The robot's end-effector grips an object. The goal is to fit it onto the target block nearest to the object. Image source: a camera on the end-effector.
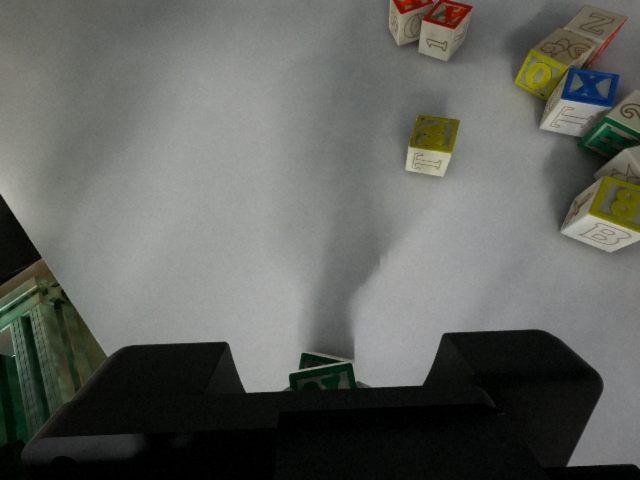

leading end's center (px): [324, 395]
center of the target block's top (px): [320, 385]
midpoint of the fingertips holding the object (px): [323, 390]
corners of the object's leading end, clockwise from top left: [293, 370], [346, 361], [357, 422], [300, 433]
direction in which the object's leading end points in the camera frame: [0.00, 0.37, 0.93]
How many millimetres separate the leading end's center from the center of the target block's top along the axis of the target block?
Hard to tell when looking along the axis: probably 0 to 19 mm. A side view would settle it.
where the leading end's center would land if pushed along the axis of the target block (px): [326, 394]
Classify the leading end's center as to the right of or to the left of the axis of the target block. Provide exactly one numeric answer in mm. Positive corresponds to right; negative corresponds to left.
3.0
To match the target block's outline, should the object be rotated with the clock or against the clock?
with
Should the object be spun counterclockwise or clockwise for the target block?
Clockwise
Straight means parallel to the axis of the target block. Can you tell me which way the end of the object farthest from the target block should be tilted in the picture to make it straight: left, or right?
Left
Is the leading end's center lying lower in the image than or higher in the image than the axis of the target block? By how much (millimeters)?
lower, 4.5 mm
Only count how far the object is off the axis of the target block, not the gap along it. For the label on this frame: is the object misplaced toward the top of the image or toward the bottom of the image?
Bottom
